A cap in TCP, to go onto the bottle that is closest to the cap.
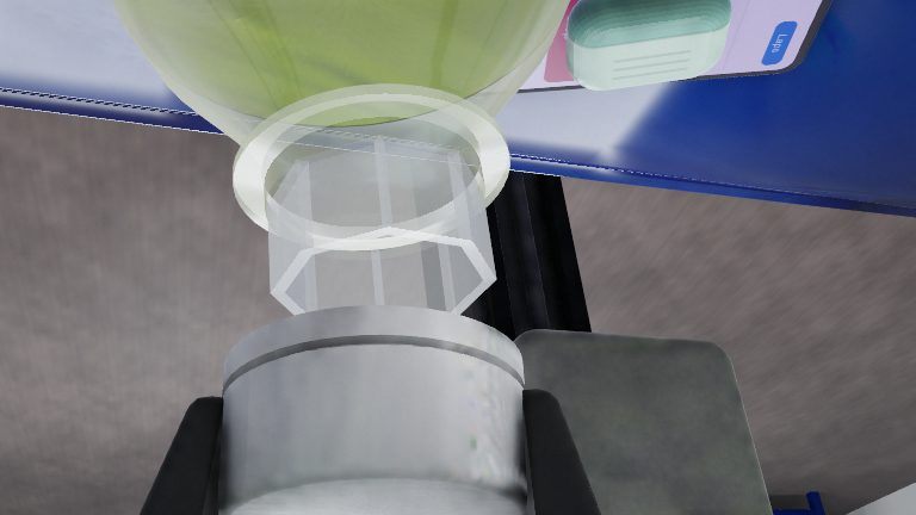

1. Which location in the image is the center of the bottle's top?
(384, 286)
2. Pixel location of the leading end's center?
(375, 372)
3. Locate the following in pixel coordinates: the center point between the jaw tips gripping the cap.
(377, 412)
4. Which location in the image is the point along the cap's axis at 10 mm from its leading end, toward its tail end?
(375, 465)
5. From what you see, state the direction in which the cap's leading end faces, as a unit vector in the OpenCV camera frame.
[-0.04, -0.87, 0.49]
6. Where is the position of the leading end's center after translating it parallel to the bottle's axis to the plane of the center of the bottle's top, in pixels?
(367, 287)
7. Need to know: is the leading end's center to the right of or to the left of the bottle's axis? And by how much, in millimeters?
left, 1.8 mm
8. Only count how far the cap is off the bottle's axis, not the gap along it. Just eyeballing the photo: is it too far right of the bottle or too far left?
It's too far left.
